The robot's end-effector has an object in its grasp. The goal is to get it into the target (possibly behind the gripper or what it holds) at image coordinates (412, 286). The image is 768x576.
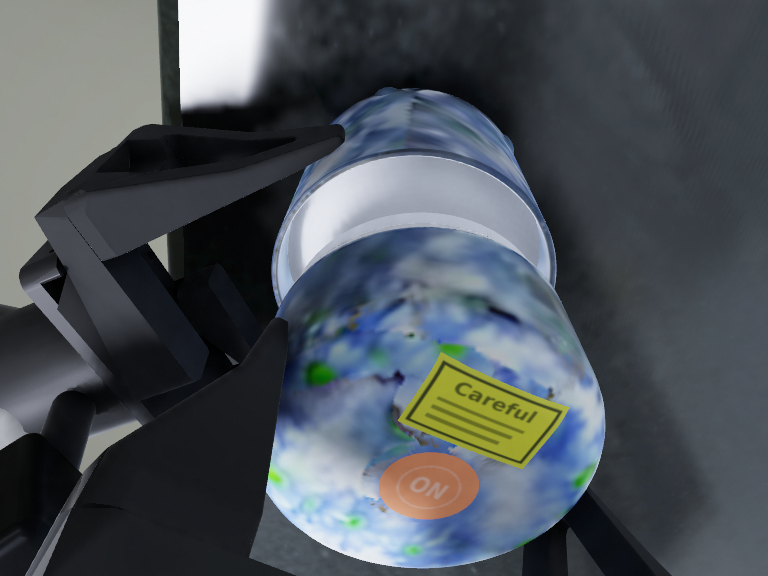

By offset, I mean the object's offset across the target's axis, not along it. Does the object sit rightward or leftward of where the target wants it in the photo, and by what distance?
Rightward, 1.1 mm
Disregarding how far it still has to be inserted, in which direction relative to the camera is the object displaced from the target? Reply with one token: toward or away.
away
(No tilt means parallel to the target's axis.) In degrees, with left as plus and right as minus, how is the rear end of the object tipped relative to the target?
-2°
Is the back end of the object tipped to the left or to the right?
right
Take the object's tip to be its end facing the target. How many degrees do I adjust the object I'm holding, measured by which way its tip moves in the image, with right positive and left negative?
2°
